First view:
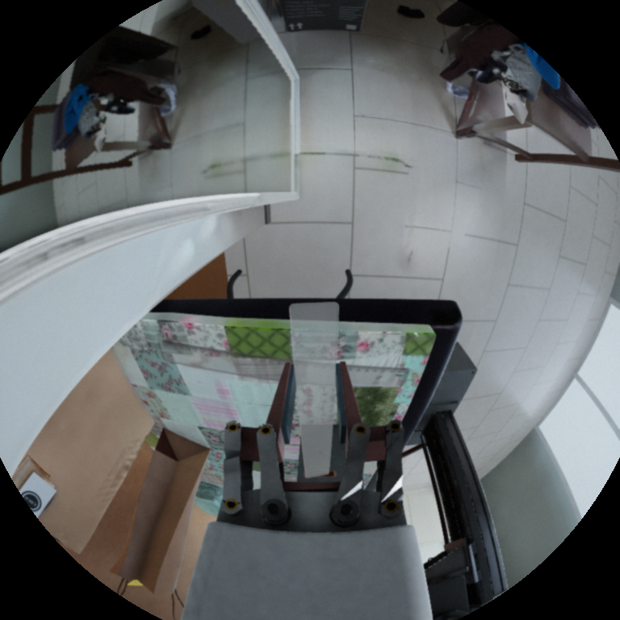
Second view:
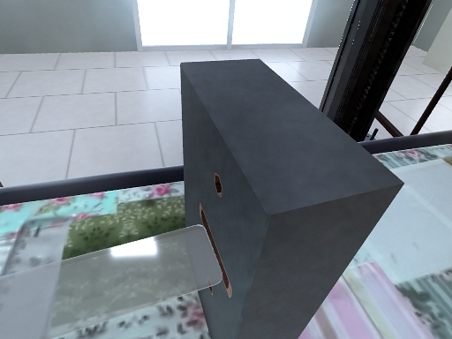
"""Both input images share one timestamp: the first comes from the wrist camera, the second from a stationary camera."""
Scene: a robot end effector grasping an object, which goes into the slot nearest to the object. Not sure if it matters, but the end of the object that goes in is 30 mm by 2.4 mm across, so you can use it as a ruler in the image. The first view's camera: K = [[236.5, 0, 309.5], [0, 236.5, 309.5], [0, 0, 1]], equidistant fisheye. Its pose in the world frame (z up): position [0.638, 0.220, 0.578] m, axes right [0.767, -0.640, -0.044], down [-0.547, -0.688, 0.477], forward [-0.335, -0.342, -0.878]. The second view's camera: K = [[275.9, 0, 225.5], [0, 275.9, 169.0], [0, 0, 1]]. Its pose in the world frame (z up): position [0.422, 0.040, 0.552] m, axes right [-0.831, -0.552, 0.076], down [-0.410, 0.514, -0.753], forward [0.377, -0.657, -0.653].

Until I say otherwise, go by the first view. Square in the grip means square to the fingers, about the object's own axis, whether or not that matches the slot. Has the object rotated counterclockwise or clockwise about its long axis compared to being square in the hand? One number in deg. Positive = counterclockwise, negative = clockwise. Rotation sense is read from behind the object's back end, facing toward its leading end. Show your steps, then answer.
Across its leading end, its midline runs from (305, 477) to (328, 473)
Square in the fingers, that would run from (305, 475) to (328, 475)
So it's rolled about 12° counterclockwise
Answer: 12
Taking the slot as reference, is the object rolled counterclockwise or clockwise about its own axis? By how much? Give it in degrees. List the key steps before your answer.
Across its leading end, its midline runs from (305, 477) to (328, 473)
Matched to the slot, that would run from (305, 475) to (328, 475)
So it's rolled about 13° counterclockwise
Answer: Counterclockwise, 13°
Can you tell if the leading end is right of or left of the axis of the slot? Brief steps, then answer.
Leading end at (317, 475), slot at (320, 474)
Gap along the axis ≈ 1.3 mm
Pushed straight in, it lands at (317, 476)
Its miss has a component of 2.9 px left
Scale that way ≈ 0.81 px/mm
Offset = 2.9 / 0.81 = 3.6 mm
Answer: Left
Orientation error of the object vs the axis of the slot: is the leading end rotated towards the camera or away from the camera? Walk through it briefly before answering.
If it were straight, the object would be seen about 21° from end-on
It's seen about 26° from end-on
Its back end leans 26 - 21 = 5° away from the camera, so its leading end points towards the camera
Answer: Towards
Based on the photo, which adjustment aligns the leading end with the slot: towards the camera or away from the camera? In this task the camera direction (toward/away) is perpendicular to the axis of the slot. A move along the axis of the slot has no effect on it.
Away
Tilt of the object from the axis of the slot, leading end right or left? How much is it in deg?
Left, 1°
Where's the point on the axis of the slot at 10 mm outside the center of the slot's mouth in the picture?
(320, 471)
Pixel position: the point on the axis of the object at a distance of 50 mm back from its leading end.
(317, 456)
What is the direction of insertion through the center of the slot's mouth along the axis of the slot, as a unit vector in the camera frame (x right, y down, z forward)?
[0.05, 0.88, 0.47]
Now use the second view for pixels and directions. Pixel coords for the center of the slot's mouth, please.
(213, 245)
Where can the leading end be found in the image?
(213, 249)
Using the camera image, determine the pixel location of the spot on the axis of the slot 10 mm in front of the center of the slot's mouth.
(187, 252)
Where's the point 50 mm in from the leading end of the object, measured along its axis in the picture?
(66, 292)
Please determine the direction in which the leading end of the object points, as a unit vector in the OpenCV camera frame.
[0.95, -0.21, 0.23]
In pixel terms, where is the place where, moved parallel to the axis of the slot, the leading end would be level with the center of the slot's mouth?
(216, 248)
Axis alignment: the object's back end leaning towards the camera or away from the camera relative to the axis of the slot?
Away
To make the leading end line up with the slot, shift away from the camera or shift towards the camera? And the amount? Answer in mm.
Away, 4.4 mm
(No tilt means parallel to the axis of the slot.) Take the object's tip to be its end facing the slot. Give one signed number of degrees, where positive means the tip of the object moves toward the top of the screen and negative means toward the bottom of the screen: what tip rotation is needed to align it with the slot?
-2
